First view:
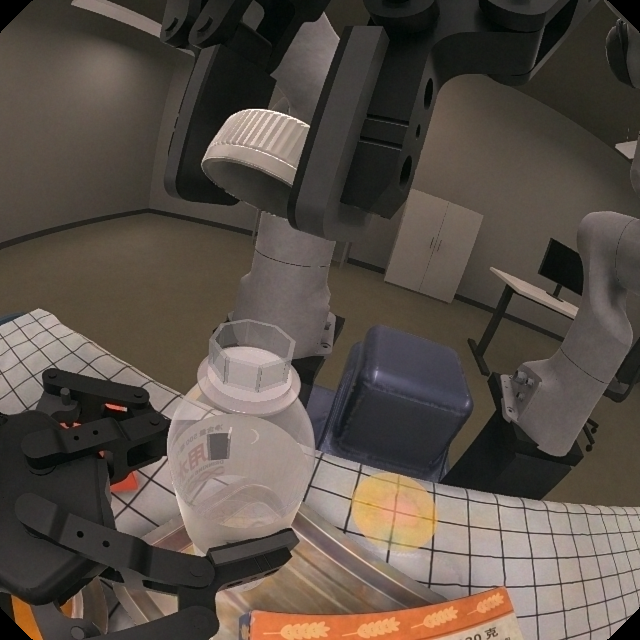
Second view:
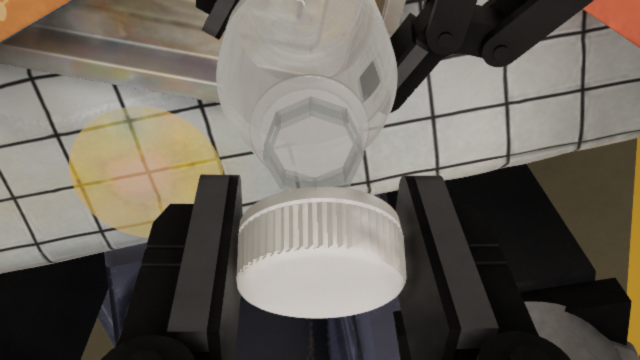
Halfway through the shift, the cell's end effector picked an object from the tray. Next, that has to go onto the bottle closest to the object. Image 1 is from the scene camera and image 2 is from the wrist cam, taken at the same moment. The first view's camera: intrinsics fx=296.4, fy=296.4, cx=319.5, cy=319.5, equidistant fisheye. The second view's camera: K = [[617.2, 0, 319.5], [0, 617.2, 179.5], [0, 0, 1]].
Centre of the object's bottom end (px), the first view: (261, 194)
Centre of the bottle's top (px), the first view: (253, 340)
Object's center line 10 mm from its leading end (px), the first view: (282, 156)
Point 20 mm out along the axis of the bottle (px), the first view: (264, 272)
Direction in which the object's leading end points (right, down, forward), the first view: [-0.41, 0.91, 0.02]
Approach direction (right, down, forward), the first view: [-0.23, 0.87, 0.44]
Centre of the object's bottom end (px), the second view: (319, 228)
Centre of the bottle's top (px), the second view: (314, 156)
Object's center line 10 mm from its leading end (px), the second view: (320, 279)
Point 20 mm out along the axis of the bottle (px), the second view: (316, 201)
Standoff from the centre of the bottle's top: 39 mm
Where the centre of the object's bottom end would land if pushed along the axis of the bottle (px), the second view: (314, 132)
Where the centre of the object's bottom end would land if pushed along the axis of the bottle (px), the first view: (237, 349)
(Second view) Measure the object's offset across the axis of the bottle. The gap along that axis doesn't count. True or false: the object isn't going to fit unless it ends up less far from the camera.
False
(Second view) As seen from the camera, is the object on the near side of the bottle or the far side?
near
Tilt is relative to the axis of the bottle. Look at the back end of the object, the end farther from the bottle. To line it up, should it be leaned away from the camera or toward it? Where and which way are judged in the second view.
Toward it
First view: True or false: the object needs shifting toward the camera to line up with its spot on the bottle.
False
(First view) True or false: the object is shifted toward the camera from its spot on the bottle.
True
